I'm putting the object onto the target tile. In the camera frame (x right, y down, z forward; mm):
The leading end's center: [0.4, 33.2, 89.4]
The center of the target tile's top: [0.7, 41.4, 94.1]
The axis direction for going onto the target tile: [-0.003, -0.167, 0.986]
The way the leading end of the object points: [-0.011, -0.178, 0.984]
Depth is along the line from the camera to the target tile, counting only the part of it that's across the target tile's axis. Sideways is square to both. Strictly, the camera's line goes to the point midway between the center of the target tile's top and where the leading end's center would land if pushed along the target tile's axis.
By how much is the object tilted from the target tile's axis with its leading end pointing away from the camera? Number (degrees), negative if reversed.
-1

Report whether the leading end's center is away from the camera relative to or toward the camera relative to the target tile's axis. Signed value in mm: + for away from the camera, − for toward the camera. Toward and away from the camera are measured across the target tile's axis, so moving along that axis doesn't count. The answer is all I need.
-8.8

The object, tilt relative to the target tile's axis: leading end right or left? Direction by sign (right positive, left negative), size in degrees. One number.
0
